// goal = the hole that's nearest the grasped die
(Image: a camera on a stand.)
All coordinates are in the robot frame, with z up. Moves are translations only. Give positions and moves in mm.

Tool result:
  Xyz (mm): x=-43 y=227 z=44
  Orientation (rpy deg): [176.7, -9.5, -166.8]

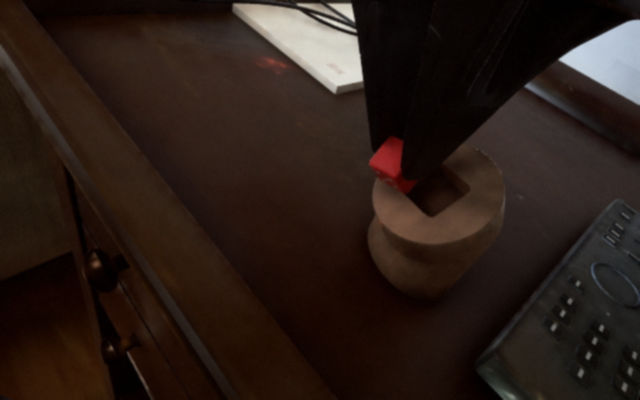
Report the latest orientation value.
[176.7, -9.5, -166.8]
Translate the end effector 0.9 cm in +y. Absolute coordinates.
x=-43 y=236 z=44
